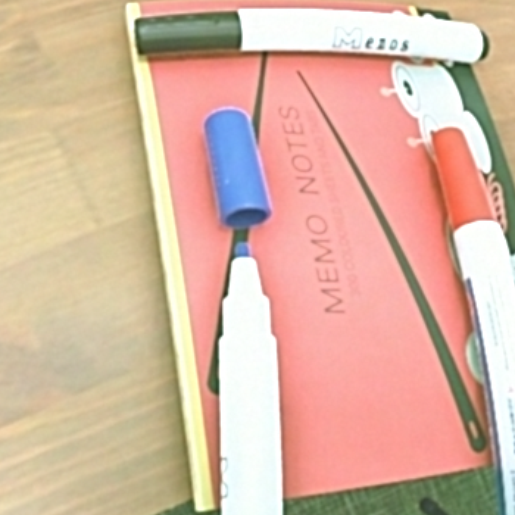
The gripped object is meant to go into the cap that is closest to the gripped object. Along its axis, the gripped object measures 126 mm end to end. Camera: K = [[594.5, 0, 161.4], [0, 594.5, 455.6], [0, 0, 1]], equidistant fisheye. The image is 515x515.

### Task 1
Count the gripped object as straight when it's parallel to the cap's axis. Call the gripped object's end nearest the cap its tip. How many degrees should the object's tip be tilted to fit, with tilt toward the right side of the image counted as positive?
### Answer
-6°

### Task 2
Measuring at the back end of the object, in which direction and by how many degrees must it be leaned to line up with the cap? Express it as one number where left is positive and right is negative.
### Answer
-6°

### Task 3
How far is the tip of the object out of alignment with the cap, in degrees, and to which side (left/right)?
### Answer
6 degrees, right

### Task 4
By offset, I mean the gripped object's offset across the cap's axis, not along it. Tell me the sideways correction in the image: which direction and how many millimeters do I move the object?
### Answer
Right, 2.4 mm

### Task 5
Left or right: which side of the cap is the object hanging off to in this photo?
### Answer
left

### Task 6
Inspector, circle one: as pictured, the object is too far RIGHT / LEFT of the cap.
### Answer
Left

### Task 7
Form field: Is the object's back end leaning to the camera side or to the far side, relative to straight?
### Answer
The back end leans 7° to the camera side.

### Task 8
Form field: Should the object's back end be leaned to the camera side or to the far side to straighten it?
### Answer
The back end should be leaned 7° to the far side.

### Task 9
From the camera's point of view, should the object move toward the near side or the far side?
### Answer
Toward the near side.

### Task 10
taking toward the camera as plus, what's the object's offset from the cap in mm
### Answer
-1.7 mm

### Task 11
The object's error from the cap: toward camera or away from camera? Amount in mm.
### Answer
Away from camera, 1.7 mm.
